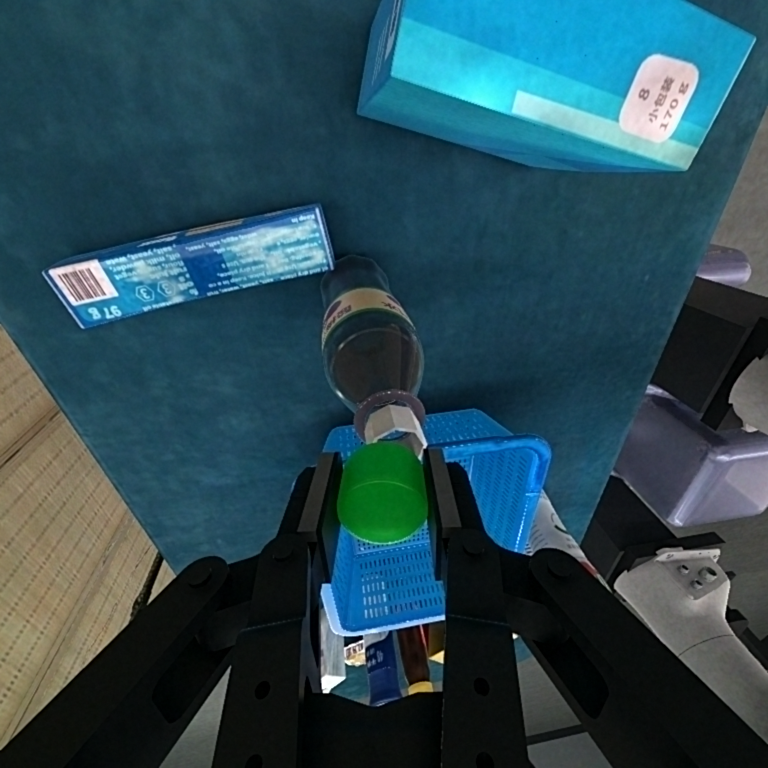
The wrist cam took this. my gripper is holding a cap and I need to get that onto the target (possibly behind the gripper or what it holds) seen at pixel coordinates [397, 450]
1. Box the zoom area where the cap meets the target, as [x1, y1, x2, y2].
[270, 370, 450, 550]
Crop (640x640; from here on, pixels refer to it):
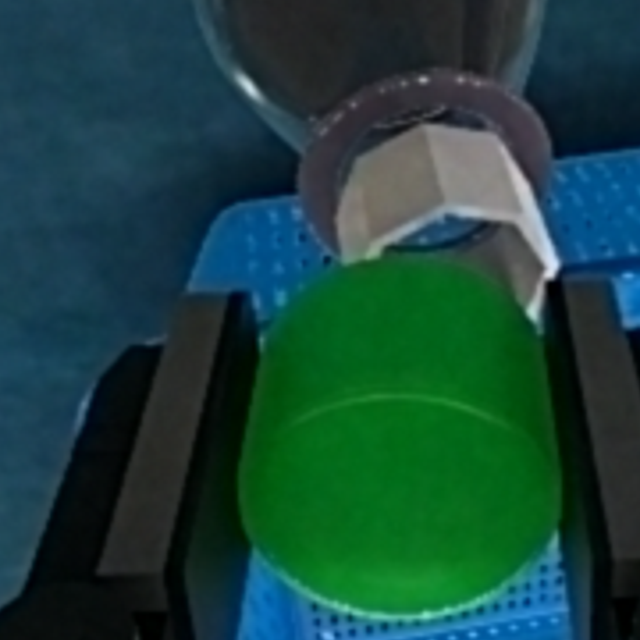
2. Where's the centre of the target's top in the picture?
[454, 285]
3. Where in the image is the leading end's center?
[403, 375]
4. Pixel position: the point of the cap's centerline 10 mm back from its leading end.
[401, 442]
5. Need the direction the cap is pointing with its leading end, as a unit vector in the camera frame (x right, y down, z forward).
[0.02, -0.43, 0.90]
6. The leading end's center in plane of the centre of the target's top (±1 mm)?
no
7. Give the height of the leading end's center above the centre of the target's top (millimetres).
16.0
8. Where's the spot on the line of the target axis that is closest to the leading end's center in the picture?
[482, 386]
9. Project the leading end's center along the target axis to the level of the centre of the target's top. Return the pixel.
[383, 273]
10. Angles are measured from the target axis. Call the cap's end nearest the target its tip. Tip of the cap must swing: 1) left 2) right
1
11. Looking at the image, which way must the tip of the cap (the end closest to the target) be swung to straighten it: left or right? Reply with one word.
left
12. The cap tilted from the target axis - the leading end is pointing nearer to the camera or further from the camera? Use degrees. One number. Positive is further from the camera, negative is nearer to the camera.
9
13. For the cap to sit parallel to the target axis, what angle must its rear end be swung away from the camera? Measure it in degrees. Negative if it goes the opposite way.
9
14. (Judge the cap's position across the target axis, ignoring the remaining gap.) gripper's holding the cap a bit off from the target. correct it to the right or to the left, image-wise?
to the right
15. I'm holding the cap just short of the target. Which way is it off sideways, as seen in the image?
Left.
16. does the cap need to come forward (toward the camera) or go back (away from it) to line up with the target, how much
back, 4.5 mm
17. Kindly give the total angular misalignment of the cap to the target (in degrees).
12
